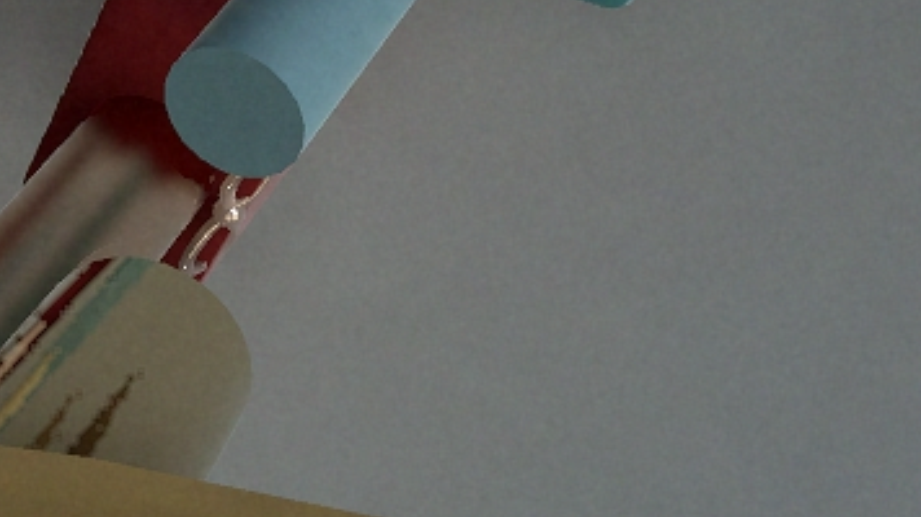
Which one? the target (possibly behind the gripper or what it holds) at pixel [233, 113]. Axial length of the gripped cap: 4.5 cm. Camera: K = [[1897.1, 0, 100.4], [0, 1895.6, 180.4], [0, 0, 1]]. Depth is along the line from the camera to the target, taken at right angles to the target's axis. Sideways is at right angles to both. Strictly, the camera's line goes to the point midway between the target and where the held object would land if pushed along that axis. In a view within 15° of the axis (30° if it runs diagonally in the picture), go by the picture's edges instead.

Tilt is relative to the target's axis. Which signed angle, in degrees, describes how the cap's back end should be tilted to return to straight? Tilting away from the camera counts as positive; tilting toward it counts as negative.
+14.4°

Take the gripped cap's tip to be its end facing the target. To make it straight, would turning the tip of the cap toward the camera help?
Yes

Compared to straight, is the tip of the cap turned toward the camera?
No

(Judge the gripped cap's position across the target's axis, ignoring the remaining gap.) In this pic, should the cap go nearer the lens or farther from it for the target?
Nearer

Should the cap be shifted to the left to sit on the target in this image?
Yes

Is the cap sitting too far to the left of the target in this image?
No
